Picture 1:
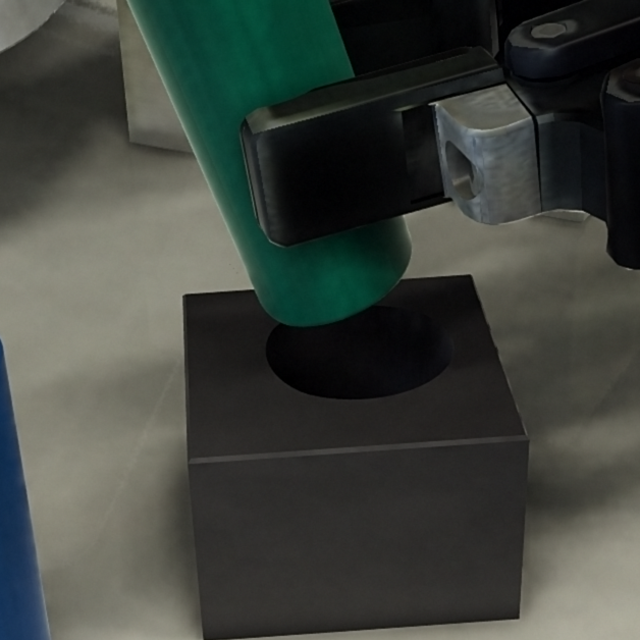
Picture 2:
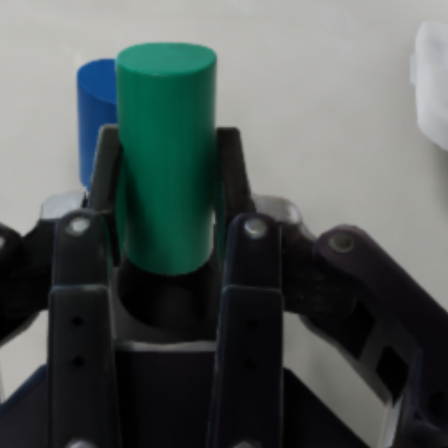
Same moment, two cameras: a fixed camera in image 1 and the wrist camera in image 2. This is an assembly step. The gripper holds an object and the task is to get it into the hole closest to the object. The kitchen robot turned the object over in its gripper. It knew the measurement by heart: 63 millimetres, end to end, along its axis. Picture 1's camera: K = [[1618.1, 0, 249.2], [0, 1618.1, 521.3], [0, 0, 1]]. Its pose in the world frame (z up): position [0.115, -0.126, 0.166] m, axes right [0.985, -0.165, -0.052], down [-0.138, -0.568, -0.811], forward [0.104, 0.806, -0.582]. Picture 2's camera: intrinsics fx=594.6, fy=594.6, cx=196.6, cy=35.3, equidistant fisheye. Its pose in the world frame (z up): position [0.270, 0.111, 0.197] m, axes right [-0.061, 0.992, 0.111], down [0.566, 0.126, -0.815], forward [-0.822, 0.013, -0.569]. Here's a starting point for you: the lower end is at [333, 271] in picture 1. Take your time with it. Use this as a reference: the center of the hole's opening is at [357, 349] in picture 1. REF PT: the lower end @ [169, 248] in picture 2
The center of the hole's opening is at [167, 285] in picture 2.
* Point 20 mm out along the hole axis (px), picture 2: [171, 251]
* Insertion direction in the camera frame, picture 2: [-0.11, 0.81, 0.57]
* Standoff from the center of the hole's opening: 15.8 mm
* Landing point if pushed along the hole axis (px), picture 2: [165, 274]
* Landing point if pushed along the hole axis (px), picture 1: [335, 354]
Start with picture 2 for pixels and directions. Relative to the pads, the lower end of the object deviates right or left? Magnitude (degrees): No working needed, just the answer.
0 degrees
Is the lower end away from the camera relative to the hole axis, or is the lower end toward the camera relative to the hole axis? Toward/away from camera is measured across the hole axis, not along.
Away
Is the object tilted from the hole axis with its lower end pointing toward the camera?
Yes
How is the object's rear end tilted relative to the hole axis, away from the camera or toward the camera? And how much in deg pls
18 degrees away
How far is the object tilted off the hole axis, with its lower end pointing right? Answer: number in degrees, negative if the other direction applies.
7
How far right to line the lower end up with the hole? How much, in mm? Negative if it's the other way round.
0.8
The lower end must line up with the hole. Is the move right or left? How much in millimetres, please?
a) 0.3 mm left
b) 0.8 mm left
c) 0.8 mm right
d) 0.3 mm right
c
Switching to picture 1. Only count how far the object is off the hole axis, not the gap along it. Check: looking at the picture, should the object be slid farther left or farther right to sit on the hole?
Farther right
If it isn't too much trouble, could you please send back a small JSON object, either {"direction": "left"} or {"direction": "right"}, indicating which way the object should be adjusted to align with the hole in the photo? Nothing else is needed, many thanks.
{"direction": "right"}
